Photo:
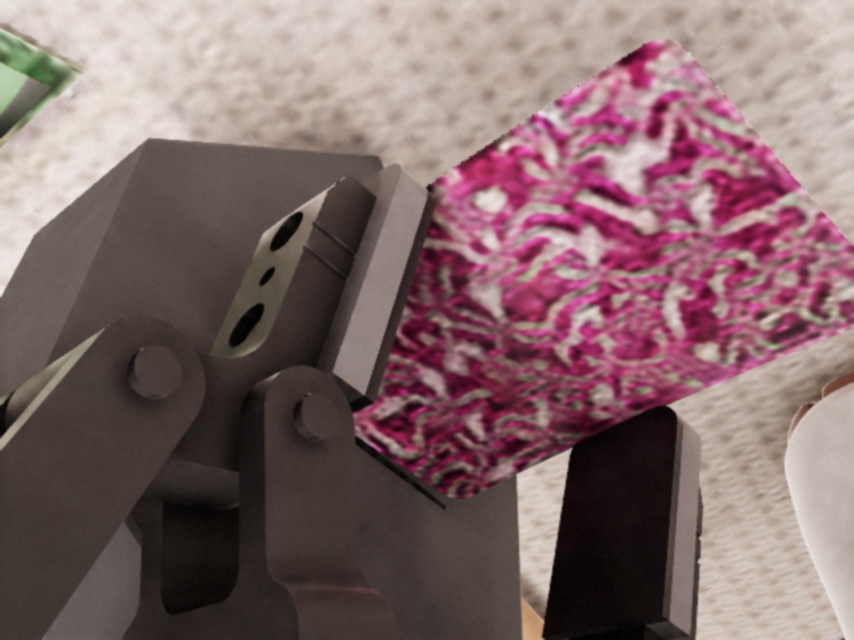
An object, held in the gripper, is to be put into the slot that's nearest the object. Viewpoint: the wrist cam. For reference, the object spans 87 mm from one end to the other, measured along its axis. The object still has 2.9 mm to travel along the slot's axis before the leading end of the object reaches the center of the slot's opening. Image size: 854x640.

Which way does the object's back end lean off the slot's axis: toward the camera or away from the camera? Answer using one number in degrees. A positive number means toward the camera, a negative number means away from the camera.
+8

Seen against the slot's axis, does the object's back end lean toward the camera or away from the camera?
Toward
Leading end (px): [345, 426]

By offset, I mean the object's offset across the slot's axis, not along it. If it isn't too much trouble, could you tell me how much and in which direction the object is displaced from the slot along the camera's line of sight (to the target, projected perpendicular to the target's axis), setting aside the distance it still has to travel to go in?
3.0 mm toward the camera

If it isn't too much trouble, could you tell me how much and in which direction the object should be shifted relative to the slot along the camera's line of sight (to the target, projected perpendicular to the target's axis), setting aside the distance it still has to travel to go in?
3.0 mm away from the camera

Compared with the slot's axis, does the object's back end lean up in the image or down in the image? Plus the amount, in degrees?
Down, 1 deg
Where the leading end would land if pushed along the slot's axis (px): [333, 433]
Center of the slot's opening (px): [342, 430]
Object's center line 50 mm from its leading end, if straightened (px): [582, 291]
